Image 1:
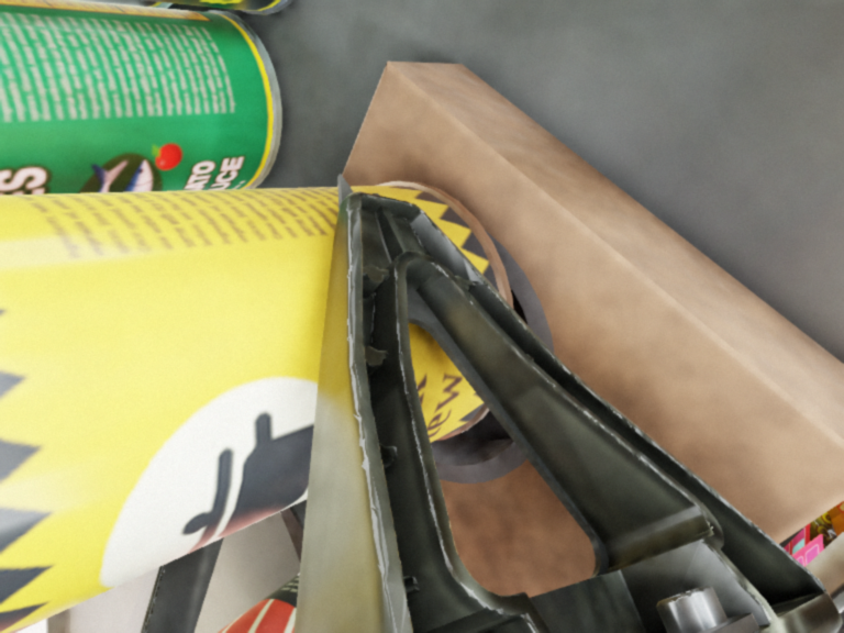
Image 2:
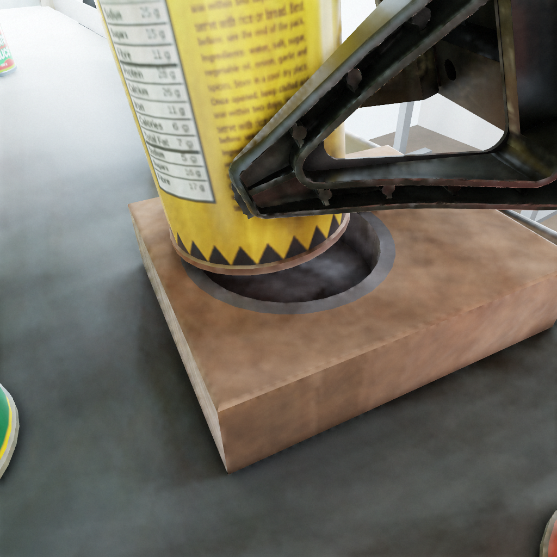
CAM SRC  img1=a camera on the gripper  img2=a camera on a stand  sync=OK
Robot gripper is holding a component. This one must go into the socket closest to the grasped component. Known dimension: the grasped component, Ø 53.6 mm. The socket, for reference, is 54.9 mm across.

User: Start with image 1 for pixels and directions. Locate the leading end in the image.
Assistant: [409, 312]
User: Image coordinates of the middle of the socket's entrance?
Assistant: [424, 348]
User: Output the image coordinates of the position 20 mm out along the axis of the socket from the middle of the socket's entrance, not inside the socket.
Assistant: [361, 379]
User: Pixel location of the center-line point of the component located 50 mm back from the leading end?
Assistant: [185, 364]
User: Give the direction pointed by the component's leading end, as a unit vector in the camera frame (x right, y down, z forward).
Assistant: [0.67, -0.16, 0.72]
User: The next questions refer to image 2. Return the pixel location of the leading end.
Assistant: [259, 219]
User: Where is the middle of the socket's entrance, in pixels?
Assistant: [287, 240]
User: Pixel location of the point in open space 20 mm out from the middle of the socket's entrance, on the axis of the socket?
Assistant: [287, 179]
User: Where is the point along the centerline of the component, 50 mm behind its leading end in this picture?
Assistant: [227, 36]
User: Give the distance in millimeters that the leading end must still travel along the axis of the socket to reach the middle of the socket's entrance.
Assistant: 4.5 mm
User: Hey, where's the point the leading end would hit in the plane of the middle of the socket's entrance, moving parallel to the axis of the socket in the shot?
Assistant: [260, 232]
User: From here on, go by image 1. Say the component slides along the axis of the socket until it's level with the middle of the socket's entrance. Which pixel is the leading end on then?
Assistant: [422, 307]
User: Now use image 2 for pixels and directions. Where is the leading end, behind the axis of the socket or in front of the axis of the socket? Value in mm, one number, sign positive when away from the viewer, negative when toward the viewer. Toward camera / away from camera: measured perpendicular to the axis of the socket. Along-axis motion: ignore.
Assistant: 4.8
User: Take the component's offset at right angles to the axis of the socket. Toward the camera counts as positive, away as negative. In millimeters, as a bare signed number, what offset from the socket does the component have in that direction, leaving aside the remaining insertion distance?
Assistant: -4.8
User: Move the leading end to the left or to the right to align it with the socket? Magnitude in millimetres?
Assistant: Right, 8.1 mm
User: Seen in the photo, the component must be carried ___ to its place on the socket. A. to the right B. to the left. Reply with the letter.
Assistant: A
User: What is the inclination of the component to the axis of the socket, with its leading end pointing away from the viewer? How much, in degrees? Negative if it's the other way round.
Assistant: 0
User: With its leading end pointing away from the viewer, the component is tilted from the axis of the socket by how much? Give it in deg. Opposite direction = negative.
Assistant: 0
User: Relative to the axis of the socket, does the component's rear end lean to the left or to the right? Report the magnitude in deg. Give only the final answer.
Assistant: Left, 6 deg
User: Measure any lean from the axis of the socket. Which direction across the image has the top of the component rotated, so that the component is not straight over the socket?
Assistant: Left
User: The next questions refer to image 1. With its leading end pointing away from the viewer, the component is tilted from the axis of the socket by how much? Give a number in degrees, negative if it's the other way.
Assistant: 0
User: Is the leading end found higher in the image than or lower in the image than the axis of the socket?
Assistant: Higher
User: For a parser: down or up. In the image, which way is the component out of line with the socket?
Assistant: up
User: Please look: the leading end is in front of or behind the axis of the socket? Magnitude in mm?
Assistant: In front, 4.4 mm
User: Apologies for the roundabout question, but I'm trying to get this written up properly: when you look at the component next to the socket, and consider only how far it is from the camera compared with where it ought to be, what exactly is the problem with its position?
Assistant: It's too close to the camera
